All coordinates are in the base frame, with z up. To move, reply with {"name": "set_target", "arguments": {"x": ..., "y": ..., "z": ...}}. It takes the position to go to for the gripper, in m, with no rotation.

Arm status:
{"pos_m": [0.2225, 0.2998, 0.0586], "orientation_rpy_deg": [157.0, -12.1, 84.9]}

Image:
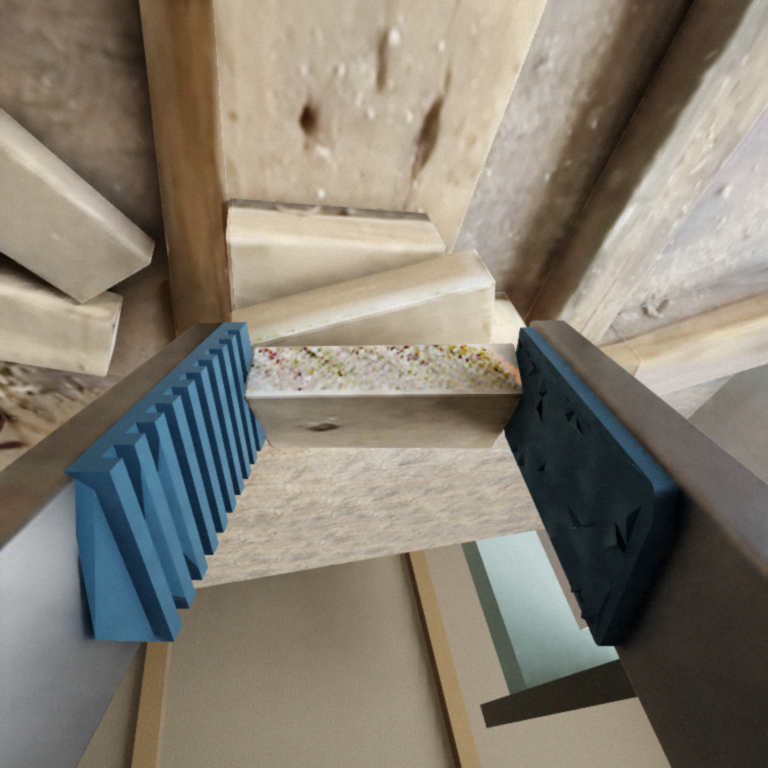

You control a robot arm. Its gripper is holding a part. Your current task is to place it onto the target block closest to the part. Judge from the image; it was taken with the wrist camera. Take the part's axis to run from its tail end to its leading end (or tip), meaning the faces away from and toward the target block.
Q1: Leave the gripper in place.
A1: {"name": "set_target", "arguments": {"x": 0.2225, "y": 0.2998, "z": 0.0586}}
